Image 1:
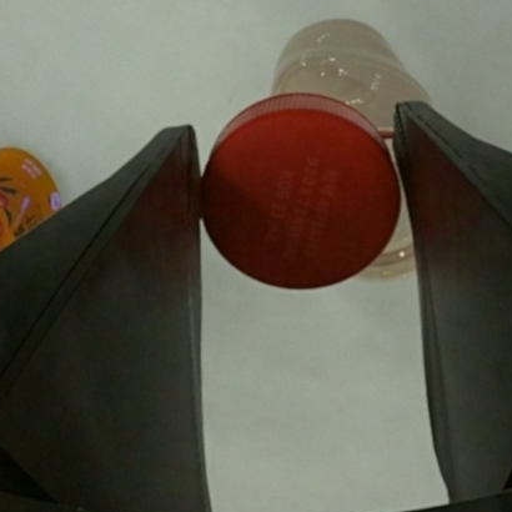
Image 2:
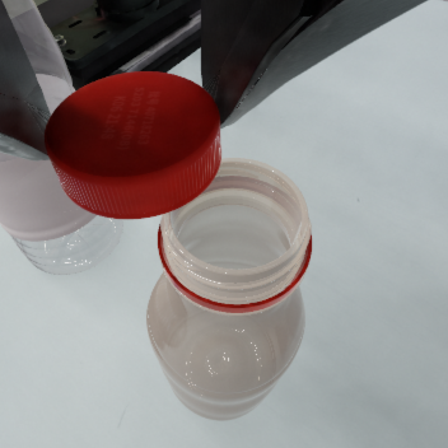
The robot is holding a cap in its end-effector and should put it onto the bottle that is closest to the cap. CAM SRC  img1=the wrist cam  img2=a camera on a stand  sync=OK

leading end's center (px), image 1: (300, 184)
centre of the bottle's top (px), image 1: (386, 229)
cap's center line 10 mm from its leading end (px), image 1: (300, 206)
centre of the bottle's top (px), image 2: (235, 209)
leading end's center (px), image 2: (140, 155)
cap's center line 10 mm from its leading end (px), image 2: (133, 123)
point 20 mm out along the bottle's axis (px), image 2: (239, 149)
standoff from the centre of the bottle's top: 6.2 mm
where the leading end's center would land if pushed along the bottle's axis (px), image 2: (144, 172)
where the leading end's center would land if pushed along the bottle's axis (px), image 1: (300, 171)
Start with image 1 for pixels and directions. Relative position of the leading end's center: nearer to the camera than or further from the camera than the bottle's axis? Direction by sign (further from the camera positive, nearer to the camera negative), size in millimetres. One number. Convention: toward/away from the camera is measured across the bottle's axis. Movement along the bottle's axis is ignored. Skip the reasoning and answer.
-19.3
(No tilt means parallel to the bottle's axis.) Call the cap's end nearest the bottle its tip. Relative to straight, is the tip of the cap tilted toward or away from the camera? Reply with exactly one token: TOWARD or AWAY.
AWAY
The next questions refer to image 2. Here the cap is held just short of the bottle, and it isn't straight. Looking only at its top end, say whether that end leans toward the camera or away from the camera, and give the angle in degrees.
Away from the camera, 4°
